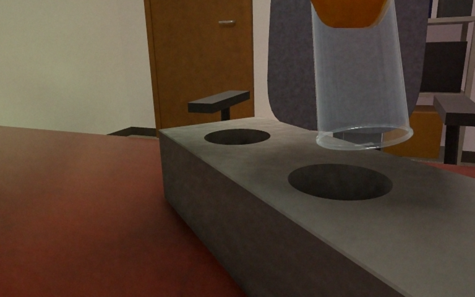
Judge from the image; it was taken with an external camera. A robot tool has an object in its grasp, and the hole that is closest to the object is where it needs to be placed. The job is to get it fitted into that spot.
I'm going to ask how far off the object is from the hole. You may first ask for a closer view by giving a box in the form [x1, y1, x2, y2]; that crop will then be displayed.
[215, 10, 475, 270]
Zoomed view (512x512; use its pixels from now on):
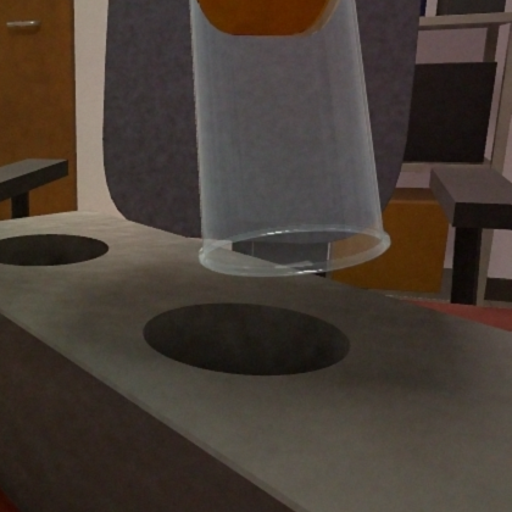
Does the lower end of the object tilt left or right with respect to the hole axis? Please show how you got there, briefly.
Lower end at (290, 251)
30 mm back along its center line: (275, 77)
If it were straight, that would be at (302, 75)
The difference has a component of 27.0 px left
At about 6.39 px/mm, that's 27.0 / 6.39 = 4.2 mm
Its rear end leans asin(4.2 / 30) = 8° that way, so its lower end points right
=> Right
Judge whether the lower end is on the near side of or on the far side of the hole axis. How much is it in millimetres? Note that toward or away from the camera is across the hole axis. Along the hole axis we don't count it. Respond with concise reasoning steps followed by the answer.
Lower end at (290, 251), hole at (242, 334)
Gap along the axis ≈ 14.4 mm
Pushed straight in, it lands at (285, 328)
Its miss has a component of 8.9 px to the far side
Scale that way ≈ 1.92 px/mm
Offset = 8.9 / 1.92 = 4.6 mm
=> 4.6 mm to the far side
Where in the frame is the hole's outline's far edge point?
(247, 303)
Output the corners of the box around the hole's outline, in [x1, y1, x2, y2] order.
[142, 302, 350, 375]
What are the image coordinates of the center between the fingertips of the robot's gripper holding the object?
(265, 32)
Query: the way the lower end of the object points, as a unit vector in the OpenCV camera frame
[0.16, 0.96, 0.23]
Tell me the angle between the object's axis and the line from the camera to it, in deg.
76
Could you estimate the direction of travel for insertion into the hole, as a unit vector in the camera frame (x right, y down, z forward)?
[0.03, 0.96, 0.28]
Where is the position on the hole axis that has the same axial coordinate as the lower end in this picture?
(246, 256)
